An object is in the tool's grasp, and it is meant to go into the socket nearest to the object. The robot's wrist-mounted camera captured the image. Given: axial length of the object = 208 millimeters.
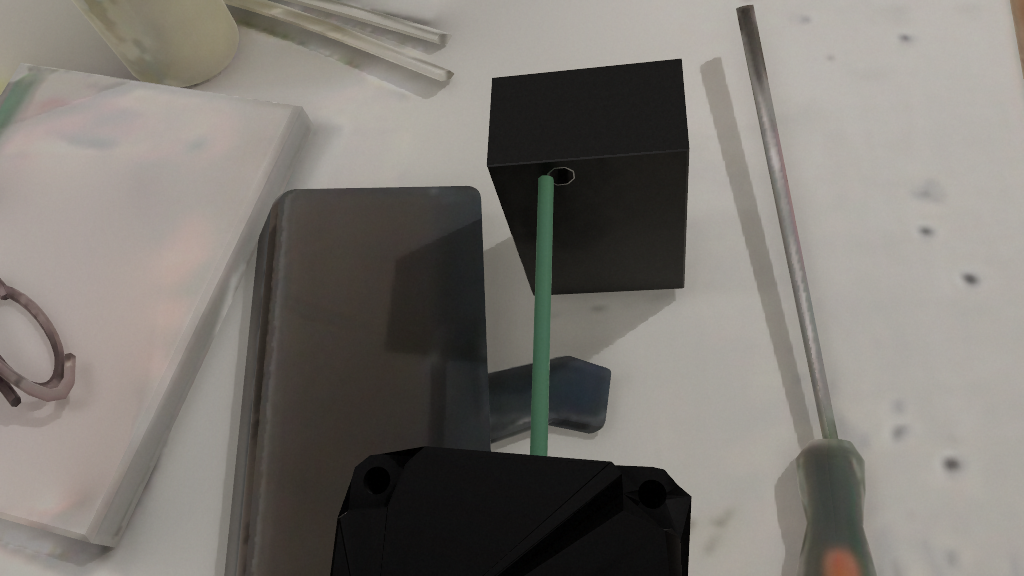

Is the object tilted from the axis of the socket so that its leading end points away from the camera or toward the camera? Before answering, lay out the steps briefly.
If it were straight, the object would be seen about 55° from end-on
It's seen about 60° from end-on
Its back end leans 60 - 55 = 5° away from the camera, so its leading end points toward the camera
=> Toward

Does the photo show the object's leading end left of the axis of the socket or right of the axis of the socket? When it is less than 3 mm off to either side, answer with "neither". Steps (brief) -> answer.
Leading end at (546,179), socket at (561,176)
Gap along the axis ≈ 2.4 mm
Pushed straight in, it lands at (546,172)
Its miss has a component of 14.9 px left
Scale that way ≈ 3.37 px/mm
Offset = 14.9 / 3.37 = 4.4 mm
=> Left

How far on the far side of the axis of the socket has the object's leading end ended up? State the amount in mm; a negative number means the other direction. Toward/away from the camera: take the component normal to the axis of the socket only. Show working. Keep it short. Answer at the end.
Leading end at (546,179), socket at (561,176)
Gap along the axis ≈ 2.4 mm
Pushed straight in, it lands at (546,172)
Its miss has a component of 3.8 px toward the camera
Scale that way ≈ 1.97 px/mm
Offset = 3.8 / 1.97 = 1.9 mm
=> -1.9
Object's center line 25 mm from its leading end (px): (544,256)
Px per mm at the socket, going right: 3.4
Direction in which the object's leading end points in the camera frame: [0.04, -0.93, 0.36]
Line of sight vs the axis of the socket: 55 deg
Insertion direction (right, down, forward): [0.04, -0.89, 0.45]
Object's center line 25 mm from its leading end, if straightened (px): (544,253)
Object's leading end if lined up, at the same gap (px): (561,183)
